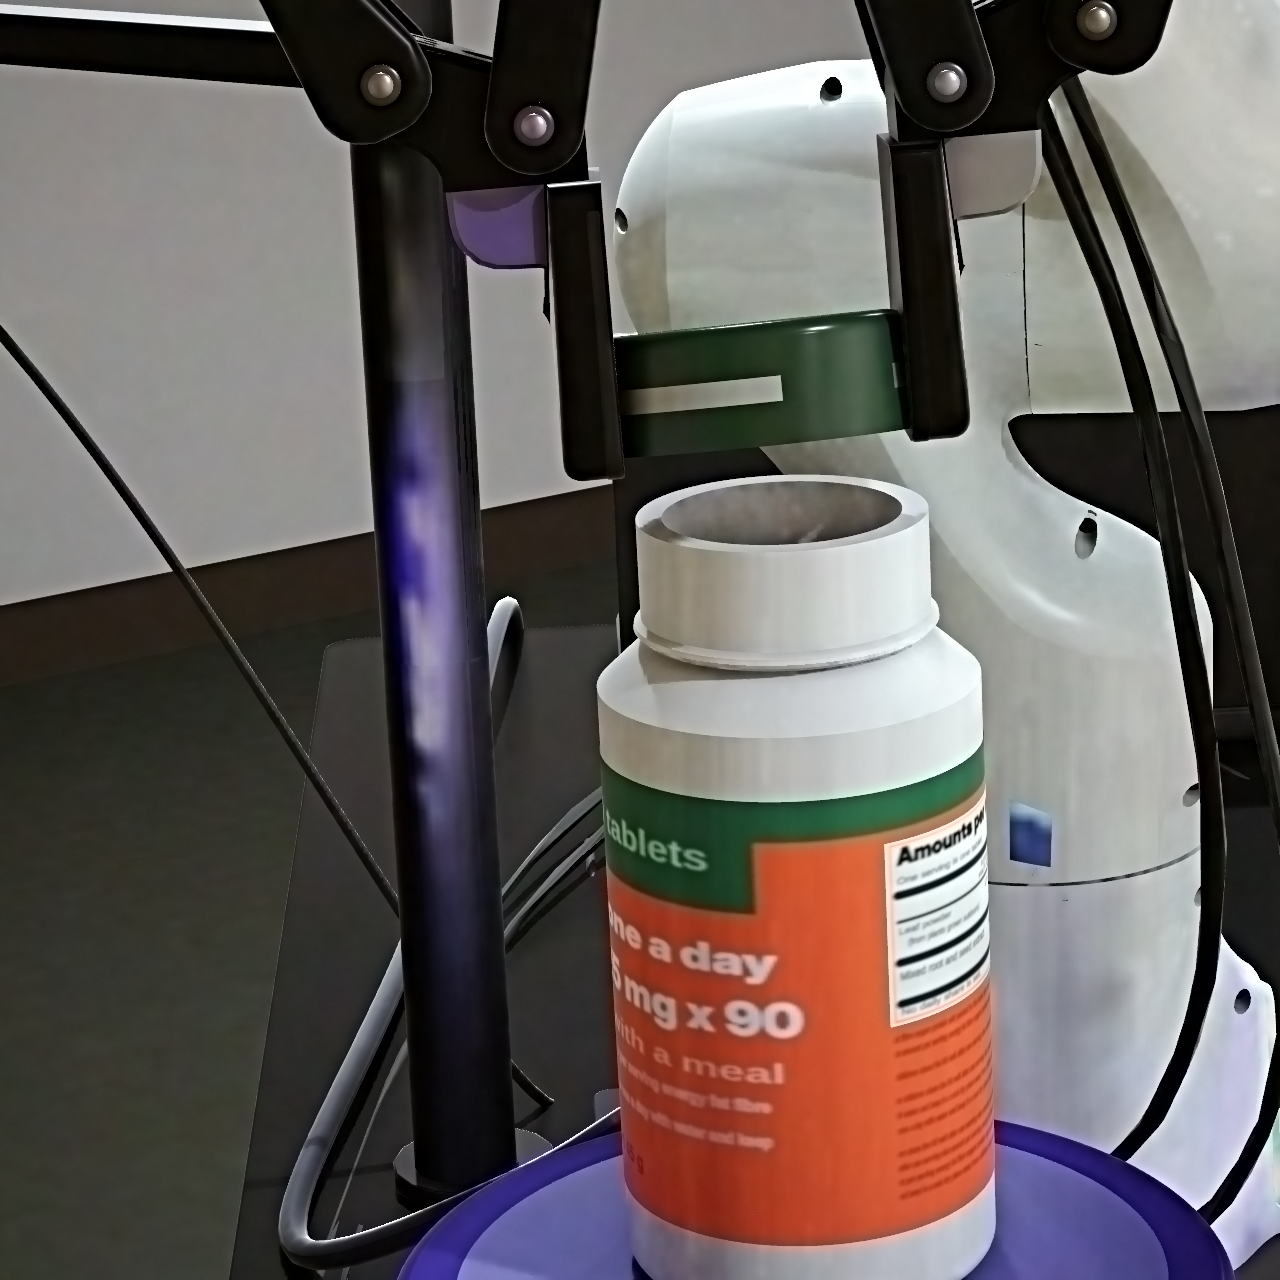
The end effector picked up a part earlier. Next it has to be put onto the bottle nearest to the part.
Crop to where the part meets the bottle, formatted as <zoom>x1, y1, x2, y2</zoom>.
<zoom>550, 140, 1120, 710</zoom>
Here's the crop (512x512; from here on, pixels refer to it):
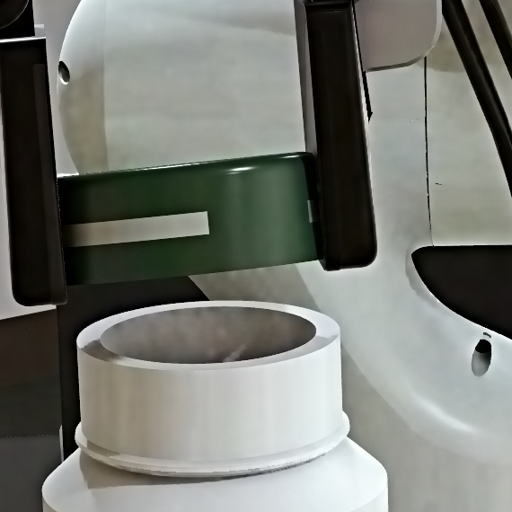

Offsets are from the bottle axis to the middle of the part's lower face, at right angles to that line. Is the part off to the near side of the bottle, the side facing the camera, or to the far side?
near

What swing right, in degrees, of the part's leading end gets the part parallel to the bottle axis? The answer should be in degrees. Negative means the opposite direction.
-3

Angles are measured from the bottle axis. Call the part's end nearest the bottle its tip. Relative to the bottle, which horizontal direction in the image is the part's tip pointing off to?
Right

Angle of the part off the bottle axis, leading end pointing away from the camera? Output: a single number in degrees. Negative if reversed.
-13

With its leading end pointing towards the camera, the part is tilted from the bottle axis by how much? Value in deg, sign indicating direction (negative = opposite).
13

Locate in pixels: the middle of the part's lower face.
[193, 271]

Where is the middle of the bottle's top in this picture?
[208, 334]

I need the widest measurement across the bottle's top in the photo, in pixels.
262

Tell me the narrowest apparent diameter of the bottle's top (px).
69

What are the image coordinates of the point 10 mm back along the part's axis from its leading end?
[186, 200]

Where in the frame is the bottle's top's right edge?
[340, 328]

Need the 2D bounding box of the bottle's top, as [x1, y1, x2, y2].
[76, 301, 338, 369]

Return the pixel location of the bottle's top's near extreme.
[209, 370]

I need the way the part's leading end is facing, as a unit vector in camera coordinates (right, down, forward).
[0.10, 0.99, 0.08]

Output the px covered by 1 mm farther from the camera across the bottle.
1.8

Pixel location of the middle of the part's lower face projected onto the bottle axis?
[205, 264]

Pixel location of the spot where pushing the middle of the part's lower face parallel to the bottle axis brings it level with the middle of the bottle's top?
[196, 341]
